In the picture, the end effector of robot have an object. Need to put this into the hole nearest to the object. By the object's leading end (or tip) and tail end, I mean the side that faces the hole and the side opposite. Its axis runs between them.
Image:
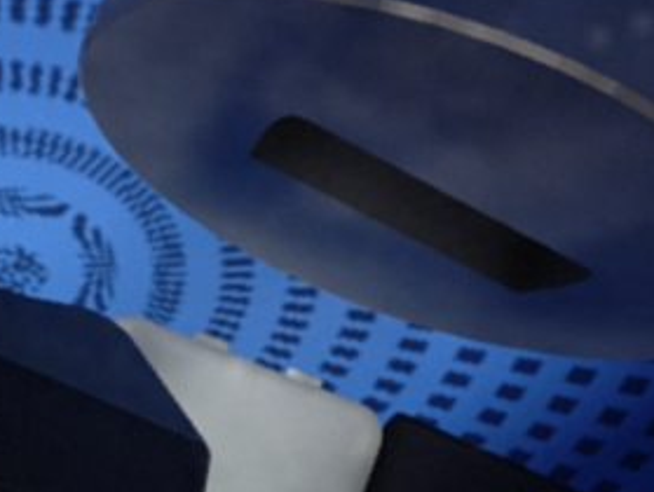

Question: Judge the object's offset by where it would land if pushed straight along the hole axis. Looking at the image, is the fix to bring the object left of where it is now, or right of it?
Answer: The fix is to bring it right.
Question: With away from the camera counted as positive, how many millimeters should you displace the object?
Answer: -7.7 mm
